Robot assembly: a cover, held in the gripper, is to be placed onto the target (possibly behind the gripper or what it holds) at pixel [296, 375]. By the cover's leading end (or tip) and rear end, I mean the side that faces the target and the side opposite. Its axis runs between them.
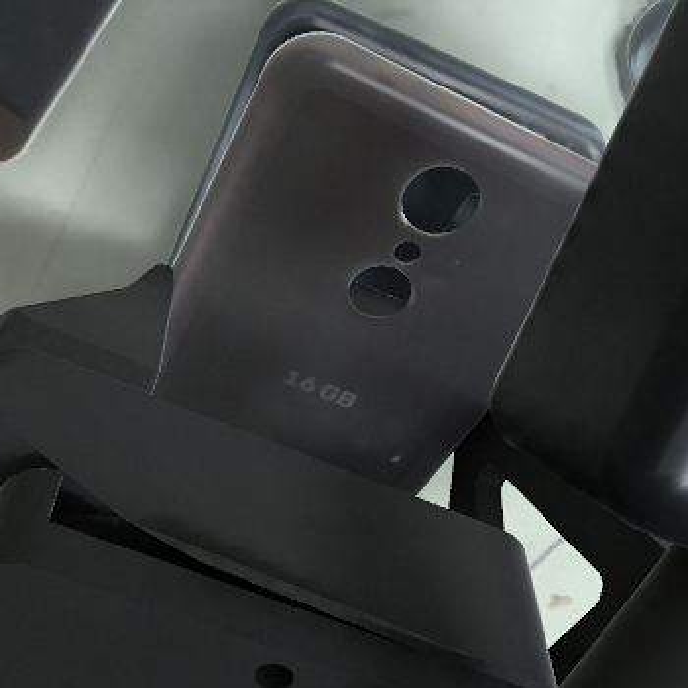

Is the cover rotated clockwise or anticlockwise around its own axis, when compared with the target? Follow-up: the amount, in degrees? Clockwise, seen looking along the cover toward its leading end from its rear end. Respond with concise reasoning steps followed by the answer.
Across its leading end, its midline runs from (138, 339) to (441, 459)
Matched to the target, that would run from (136, 343) to (444, 456)
So it's rolled about 2° clockwise
Answer: Clockwise, 2°

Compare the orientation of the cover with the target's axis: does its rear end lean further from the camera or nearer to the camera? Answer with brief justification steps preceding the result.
Leading end at (294, 401)
10 mm back along its center line: (292, 433)
If it were straight, that would be at (295, 431)
The difference has a component of 1.8 px further from the camera
At about 3.79 px/mm, that's 1.8 / 3.79 = 0.5 mm
Its rear end leans asin(0.5 / 10) = 3° that way, so its leading end points nearer to the camera
Answer: Further

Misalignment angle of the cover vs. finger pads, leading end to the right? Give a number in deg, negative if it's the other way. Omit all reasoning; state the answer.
0

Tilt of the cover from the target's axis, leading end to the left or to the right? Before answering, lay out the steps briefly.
Leading end at (294, 401)
10 mm back along its center line: (292, 433)
If it were straight, that would be at (295, 431)
The difference has a component of 3.3 px to the left
At about 4.9 px/mm, that's 3.3 / 4.9 = 0.7 mm
Its rear end leans asin(0.7 / 10) = 4° that way, so its leading end points to the right
Answer: Right
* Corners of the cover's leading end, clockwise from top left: (289, 11), (665, 190), (297, 632), (43, 544)
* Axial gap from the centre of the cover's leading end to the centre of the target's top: 9.2 mm
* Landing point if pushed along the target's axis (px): (293, 376)
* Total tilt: 5°
